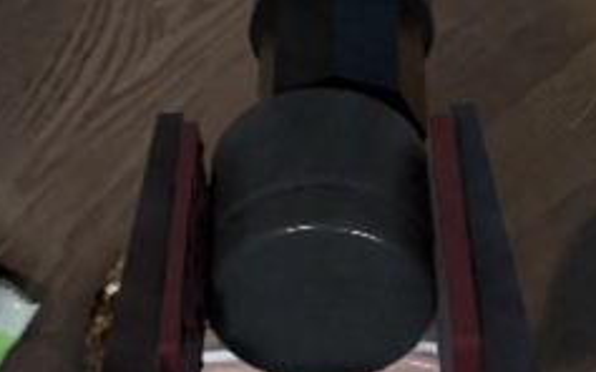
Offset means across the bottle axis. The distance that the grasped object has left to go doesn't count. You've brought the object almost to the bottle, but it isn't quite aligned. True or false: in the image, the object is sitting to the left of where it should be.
True
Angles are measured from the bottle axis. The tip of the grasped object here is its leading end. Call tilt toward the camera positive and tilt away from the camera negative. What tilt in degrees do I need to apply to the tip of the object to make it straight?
+7°
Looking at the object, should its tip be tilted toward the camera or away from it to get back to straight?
toward
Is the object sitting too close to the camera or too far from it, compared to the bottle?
Too close
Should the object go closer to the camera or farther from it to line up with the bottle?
Farther
